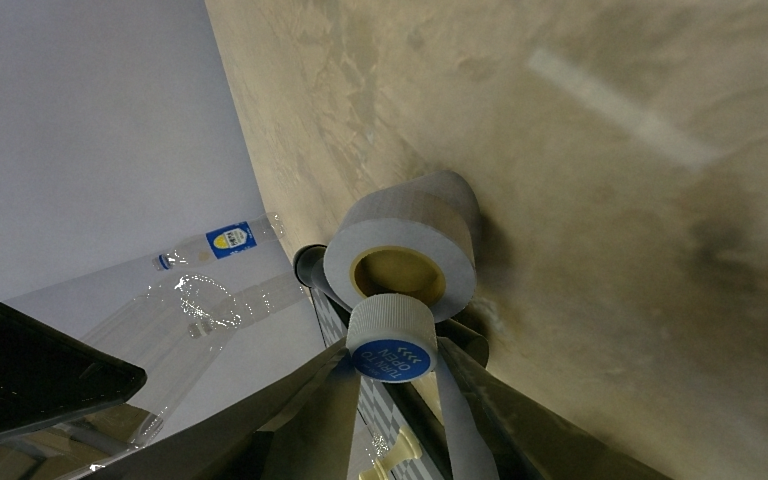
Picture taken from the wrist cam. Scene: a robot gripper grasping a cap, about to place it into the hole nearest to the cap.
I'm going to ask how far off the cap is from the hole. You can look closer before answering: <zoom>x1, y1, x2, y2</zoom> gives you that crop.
<zoom>320, 200, 500, 380</zoom>
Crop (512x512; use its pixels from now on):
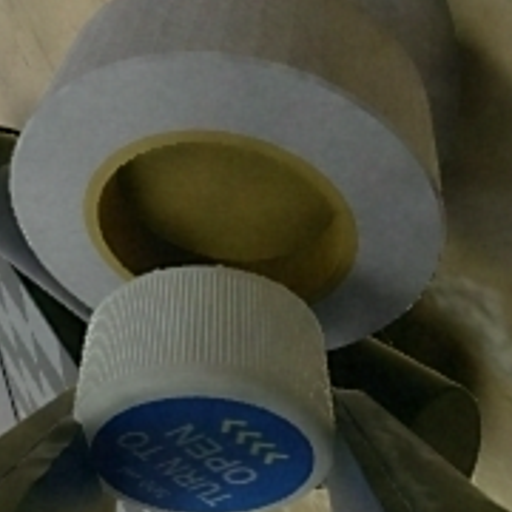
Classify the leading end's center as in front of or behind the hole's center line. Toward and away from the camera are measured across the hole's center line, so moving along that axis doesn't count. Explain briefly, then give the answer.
Leading end at (204, 344), hole at (216, 235)
Gap along the axis ≈ 8.2 mm
Pushed straight in, it lands at (213, 292)
Its miss has a component of 55.8 px away from the viewer
Scale that way ≈ 4.78 px/mm
Offset = 55.8 / 4.78 = 11.7 mm
Final answer: behind
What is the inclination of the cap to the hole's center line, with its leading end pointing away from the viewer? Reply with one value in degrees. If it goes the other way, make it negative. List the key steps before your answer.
Leading end at (204, 344)
10 mm back along its center line: (202, 416)
If it were straight, that would be at (191, 418)
The difference has a component of 3.1 px toward the viewer
At about 4.2 px/mm, that's 3.1 / 4.2 = 0.7 mm
Its rear end leans asin(0.7 / 10) = 4° that way, so its leading end points away from the viewer
Final answer: 4
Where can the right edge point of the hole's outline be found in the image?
(339, 260)
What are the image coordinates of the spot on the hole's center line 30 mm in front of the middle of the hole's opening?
(169, 475)
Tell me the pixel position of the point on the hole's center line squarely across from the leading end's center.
(206, 287)
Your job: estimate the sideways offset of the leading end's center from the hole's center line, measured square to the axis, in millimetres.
11.7
